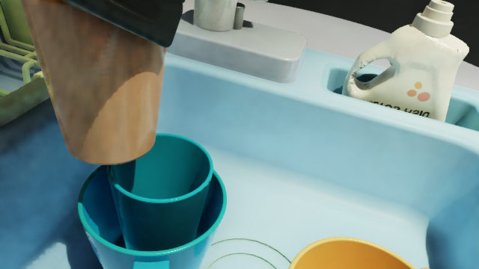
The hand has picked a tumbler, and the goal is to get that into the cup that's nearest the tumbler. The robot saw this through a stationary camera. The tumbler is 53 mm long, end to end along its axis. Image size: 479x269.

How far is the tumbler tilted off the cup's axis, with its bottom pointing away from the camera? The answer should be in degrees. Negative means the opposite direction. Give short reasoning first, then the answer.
If it were straight, the tumbler would be seen about 52° from end-on
It's seen about 57° from end-on
Its rear end leans 57 - 52 = 5° farther from the camera, so its bottom points closer to the camera
Answer: -5
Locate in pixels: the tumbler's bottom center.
(112, 141)
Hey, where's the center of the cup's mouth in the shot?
(161, 163)
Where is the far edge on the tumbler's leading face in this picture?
(114, 120)
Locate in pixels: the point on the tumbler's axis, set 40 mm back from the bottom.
(103, 31)
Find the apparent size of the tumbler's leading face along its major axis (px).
89 px
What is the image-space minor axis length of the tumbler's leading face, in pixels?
46 px
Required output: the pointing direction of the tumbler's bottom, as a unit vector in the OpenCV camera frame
[-0.12, 0.84, 0.52]
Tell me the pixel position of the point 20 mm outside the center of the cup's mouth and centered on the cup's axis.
(162, 121)
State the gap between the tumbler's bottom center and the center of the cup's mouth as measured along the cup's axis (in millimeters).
11.7 mm
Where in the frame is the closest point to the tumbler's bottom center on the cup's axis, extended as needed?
(162, 139)
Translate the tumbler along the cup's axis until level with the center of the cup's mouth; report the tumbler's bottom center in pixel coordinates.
(114, 165)
